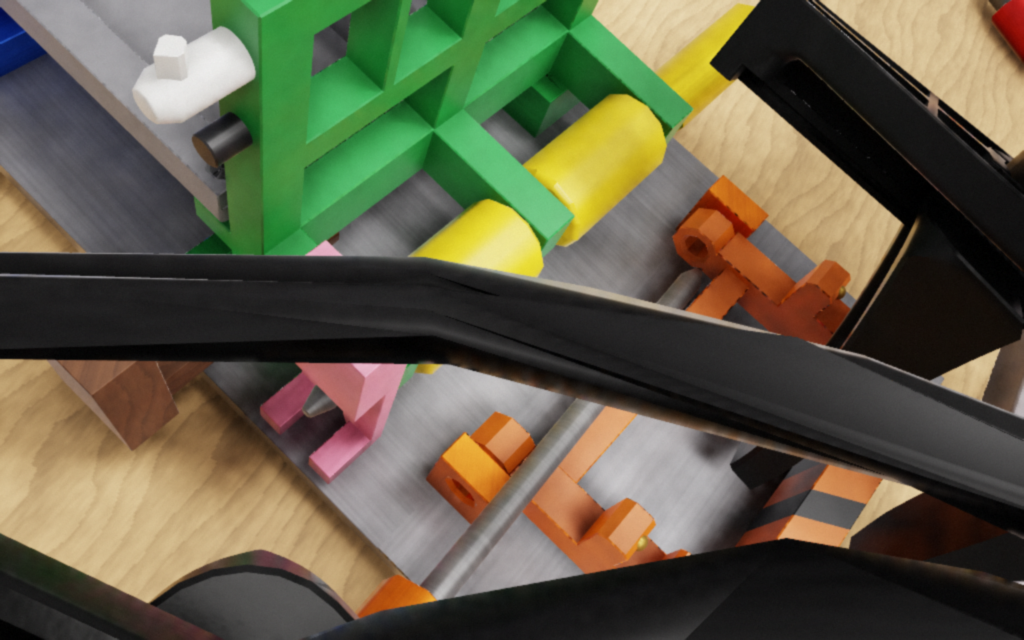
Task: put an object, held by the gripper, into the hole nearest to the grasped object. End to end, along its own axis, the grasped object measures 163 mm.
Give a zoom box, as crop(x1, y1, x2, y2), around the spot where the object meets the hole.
crop(620, 210, 750, 340)
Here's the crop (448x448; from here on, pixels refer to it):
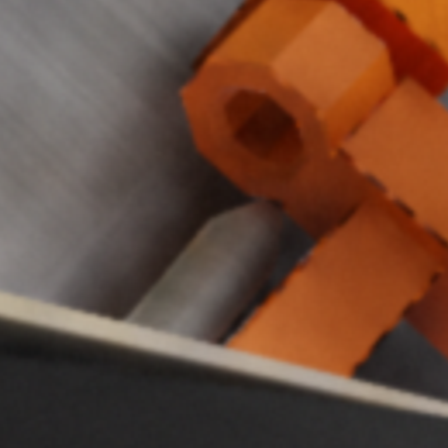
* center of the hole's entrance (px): (256, 132)
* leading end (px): (267, 213)
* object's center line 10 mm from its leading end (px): (210, 283)
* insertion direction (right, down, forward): [0.65, -0.61, 0.45]
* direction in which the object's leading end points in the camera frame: [0.56, -0.54, 0.63]
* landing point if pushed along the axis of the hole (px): (290, 189)

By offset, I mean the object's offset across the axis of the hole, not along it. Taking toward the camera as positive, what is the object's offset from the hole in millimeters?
-2.3 mm

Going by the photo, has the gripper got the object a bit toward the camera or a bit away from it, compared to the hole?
A bit away from the camera, 2.3 mm.

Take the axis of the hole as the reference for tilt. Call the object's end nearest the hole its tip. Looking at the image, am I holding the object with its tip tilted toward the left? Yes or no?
Yes

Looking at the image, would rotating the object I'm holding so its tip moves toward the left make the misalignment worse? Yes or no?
Yes

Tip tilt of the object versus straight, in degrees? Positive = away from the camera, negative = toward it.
+12°
